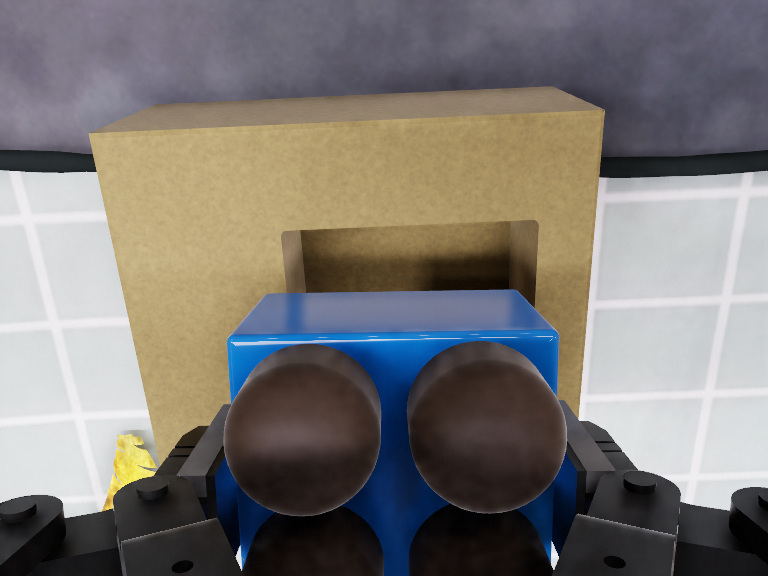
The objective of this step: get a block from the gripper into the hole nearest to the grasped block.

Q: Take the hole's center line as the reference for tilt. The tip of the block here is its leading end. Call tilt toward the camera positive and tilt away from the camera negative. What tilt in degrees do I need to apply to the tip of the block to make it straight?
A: +12°
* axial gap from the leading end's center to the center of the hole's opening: 16.5 mm
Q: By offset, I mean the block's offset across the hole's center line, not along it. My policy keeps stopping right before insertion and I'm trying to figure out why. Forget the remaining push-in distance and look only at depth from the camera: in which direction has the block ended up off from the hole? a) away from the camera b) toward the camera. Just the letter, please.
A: a
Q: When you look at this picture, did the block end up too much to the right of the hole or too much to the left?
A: left
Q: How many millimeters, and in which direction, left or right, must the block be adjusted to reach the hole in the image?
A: 6.4 mm, right
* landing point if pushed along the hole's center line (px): (391, 378)
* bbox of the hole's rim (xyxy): [280, 219, 539, 444]
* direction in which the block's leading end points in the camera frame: [0.00, -0.20, 0.98]
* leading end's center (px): (392, 412)
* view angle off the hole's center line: 28 deg
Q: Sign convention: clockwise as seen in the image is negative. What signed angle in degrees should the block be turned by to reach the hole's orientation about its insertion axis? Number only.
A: 2
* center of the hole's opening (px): (412, 340)
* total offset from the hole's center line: 12.8 mm
